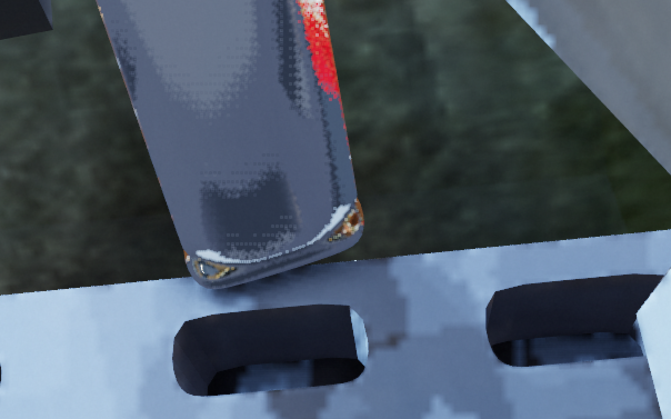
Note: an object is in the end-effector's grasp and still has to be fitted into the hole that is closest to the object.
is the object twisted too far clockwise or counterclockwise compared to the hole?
counterclockwise

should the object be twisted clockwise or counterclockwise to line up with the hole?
clockwise

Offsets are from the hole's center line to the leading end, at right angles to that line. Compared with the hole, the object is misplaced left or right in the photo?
Right

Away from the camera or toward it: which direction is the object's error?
Away from the camera.

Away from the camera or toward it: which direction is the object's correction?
Toward the camera.
